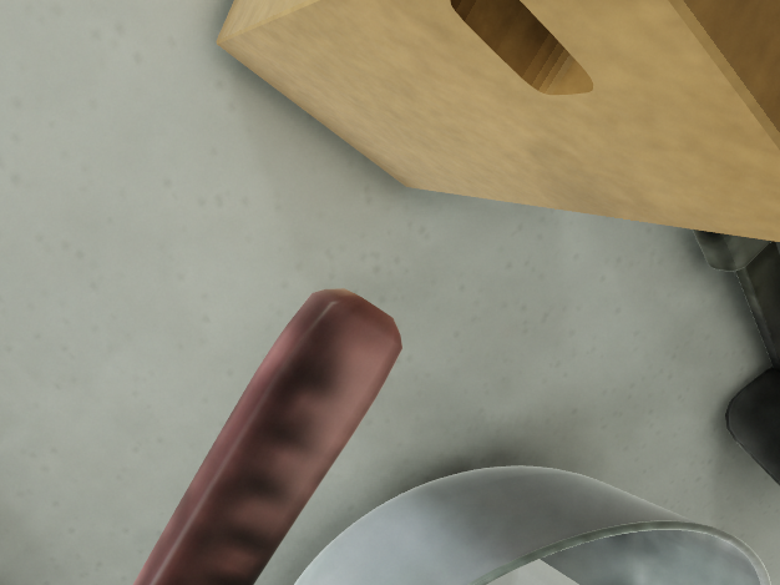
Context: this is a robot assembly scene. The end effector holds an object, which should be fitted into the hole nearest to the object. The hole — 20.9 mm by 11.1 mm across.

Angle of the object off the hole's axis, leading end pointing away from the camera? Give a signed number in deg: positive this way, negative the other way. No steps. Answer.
0

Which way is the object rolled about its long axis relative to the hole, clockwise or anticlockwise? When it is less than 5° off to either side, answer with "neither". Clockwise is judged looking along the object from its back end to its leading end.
neither

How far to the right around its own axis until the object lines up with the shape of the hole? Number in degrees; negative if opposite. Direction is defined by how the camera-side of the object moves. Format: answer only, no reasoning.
+1

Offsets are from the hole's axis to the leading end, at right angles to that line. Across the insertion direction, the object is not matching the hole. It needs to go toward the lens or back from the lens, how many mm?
Toward the lens, 6 mm.

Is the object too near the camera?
No
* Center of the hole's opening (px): [522, 44]
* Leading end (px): [367, 301]
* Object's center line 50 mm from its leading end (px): [213, 555]
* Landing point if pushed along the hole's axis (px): [511, 66]
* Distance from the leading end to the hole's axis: 0.6 cm
